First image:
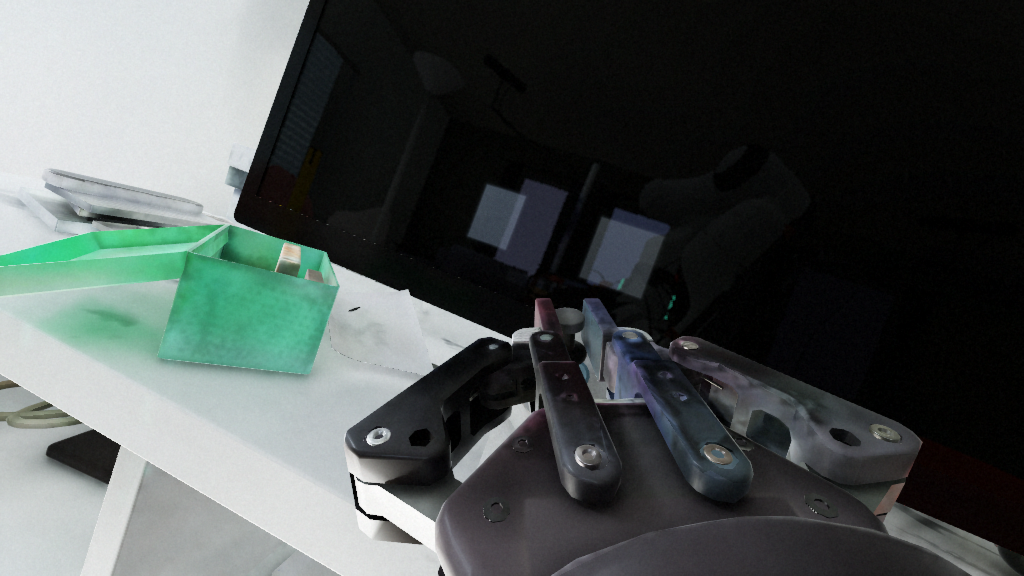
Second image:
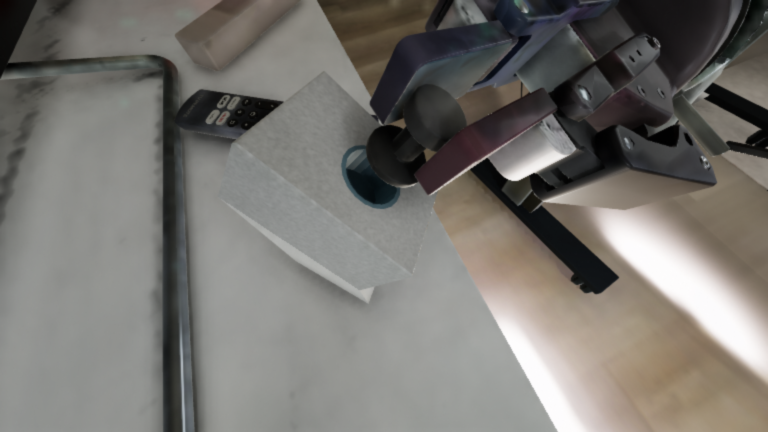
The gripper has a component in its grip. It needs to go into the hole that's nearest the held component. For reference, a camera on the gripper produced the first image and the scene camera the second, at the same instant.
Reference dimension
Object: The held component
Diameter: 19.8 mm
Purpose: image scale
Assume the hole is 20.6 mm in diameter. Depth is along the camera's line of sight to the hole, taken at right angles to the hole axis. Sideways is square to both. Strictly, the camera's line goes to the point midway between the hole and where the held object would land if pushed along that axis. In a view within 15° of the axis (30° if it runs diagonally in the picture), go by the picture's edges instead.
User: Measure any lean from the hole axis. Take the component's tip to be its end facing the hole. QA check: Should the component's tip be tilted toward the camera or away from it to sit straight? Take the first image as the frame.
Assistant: The tip should be tilted 9° away from the camera.
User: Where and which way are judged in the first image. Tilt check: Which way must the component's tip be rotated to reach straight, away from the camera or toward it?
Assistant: The tip must be rotated 9° away from the camera.
